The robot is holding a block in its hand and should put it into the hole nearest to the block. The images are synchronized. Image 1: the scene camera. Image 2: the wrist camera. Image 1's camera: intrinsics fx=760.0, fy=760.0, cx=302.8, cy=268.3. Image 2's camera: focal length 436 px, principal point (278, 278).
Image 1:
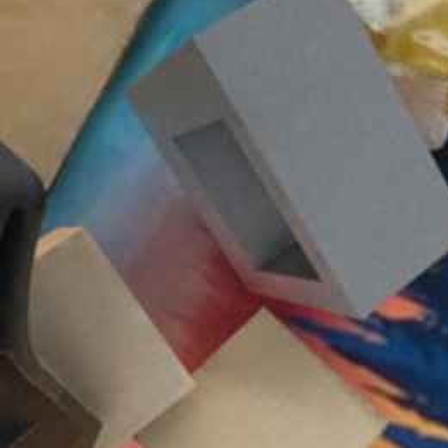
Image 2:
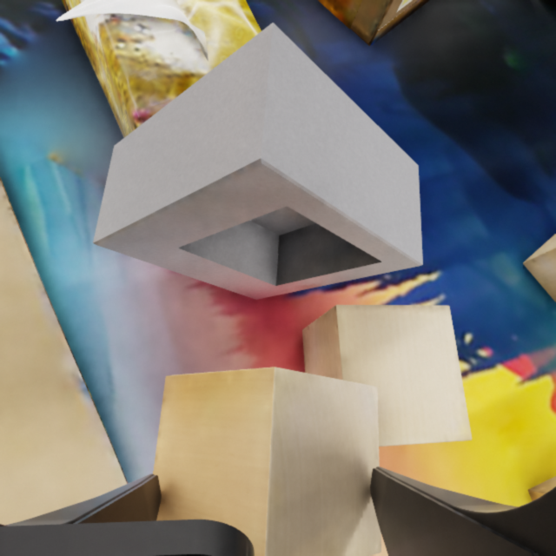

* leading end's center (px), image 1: (122, 300)
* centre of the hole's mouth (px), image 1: (241, 204)
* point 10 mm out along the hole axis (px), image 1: (218, 220)
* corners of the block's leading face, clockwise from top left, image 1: (58, 227), (84, 226), (197, 385), (151, 356)
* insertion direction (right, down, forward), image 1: [0.76, -0.57, 0.30]
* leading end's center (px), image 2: (271, 380)
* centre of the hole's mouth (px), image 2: (280, 254)
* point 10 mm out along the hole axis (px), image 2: (278, 277)
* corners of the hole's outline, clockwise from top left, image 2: (177, 247), (287, 206), (382, 261), (275, 285)
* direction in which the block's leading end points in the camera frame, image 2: [0.05, -0.94, 0.33]
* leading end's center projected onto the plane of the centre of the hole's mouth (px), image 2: (279, 260)
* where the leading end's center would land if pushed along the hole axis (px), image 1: (244, 215)
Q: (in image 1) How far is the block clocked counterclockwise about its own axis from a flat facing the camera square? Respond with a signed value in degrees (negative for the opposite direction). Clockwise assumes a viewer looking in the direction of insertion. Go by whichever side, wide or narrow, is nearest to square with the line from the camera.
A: -11
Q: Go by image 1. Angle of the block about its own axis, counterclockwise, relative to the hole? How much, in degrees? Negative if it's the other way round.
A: 0
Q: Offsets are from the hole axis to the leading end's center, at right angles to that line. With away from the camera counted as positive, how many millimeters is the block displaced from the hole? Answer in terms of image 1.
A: 5 mm
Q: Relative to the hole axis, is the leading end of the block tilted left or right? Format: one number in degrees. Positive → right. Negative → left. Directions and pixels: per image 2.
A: -1
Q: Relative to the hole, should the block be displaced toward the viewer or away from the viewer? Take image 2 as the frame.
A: Toward the viewer
